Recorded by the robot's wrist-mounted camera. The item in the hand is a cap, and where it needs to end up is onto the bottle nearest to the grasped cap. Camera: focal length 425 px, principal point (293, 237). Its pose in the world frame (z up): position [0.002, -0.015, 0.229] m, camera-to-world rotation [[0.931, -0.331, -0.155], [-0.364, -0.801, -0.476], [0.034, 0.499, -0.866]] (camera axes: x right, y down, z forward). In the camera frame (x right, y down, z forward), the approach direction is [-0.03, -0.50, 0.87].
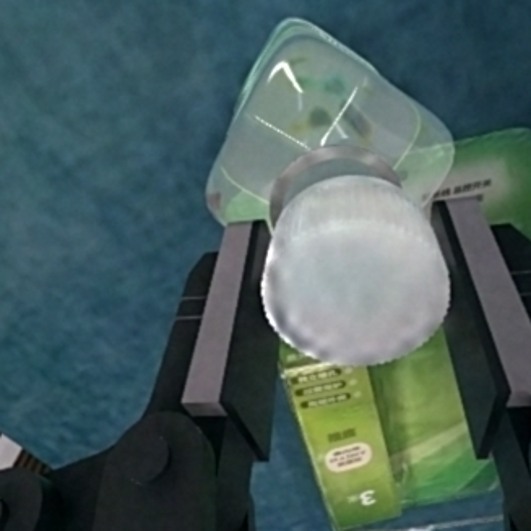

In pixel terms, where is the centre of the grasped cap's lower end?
(351, 248)

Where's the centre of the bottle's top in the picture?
(337, 211)

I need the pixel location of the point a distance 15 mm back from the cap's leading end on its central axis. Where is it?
(353, 294)

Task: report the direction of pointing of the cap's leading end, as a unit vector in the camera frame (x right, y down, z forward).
[0.08, -0.51, 0.85]

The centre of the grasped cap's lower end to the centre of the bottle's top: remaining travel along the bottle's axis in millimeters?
16.3 mm

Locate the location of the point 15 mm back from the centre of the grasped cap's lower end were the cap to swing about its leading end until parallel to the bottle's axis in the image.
(364, 293)

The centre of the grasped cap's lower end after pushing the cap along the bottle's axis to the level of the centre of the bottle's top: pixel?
(340, 212)

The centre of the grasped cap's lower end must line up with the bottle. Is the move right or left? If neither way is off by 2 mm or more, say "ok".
ok

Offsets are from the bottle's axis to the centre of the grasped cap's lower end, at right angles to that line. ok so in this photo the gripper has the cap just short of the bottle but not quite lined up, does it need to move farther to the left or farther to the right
farther to the left

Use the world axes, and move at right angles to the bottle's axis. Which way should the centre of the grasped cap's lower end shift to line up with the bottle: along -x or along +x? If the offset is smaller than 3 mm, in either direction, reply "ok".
ok

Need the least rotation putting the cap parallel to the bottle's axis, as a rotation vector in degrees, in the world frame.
[2, 7, 0]
